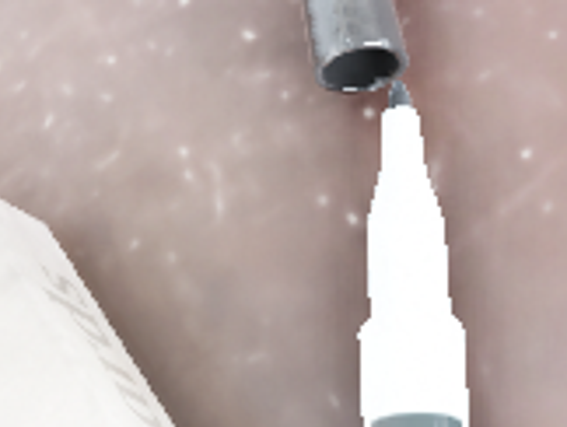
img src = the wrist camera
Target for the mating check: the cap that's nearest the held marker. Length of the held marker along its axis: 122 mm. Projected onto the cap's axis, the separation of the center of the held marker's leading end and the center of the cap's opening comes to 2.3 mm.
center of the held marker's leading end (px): (398, 80)
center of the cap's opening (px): (361, 70)
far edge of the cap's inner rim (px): (365, 88)
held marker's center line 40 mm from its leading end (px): (414, 386)
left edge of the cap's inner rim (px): (323, 78)
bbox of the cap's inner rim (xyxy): [322, 49, 399, 89]
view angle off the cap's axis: 58°
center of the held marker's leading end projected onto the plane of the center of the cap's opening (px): (394, 65)

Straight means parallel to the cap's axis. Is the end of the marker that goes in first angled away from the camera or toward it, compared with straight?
away

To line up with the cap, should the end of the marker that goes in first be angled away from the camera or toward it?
toward

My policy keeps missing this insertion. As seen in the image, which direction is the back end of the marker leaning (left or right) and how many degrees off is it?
Left, 7 degrees
